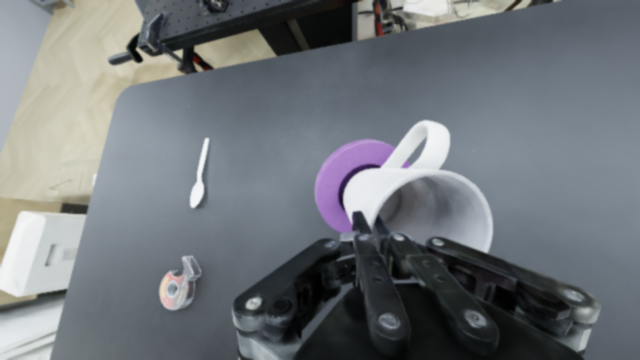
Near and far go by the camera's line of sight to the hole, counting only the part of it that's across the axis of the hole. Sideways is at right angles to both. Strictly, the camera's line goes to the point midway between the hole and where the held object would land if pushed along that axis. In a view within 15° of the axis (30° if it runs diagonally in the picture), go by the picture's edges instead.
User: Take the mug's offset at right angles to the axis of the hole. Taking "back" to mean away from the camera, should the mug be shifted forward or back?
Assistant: forward
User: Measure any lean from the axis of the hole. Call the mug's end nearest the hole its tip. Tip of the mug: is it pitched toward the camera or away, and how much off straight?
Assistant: Away, 14°
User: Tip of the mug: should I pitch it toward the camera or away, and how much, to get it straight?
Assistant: Toward, 14°
